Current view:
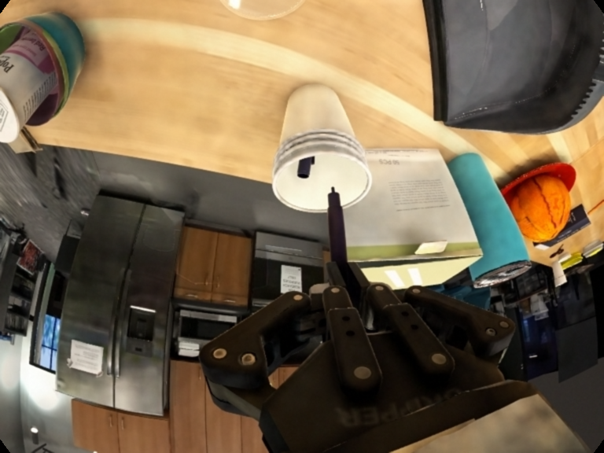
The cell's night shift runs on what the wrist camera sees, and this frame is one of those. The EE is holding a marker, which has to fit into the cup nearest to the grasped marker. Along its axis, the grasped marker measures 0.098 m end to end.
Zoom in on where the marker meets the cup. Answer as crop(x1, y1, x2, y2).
crop(220, 30, 450, 260)
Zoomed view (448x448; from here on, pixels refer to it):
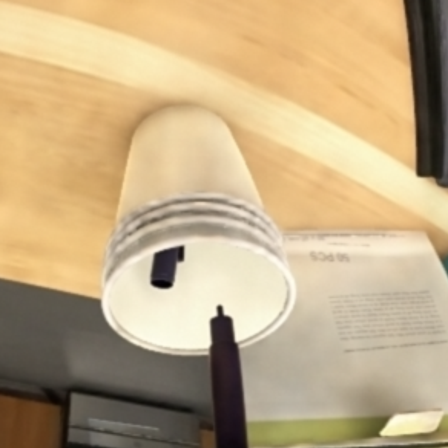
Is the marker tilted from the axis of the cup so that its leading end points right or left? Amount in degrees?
Right, 1°
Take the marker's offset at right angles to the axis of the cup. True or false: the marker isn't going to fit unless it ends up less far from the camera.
False
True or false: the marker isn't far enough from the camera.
True
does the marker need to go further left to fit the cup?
yes
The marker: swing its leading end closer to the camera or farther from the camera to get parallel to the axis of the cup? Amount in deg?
Farther, 4°
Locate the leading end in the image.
(219, 305)
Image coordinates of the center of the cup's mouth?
(199, 306)
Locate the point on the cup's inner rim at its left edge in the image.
(110, 316)
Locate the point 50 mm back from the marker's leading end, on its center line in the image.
(230, 425)
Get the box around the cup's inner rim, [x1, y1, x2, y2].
[109, 243, 287, 353]
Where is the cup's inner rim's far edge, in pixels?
(205, 353)
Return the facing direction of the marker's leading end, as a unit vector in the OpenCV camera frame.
[-0.02, -0.91, 0.41]
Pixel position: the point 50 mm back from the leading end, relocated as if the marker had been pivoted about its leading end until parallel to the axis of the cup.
(232, 421)
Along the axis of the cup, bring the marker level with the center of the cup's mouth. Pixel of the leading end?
(218, 298)
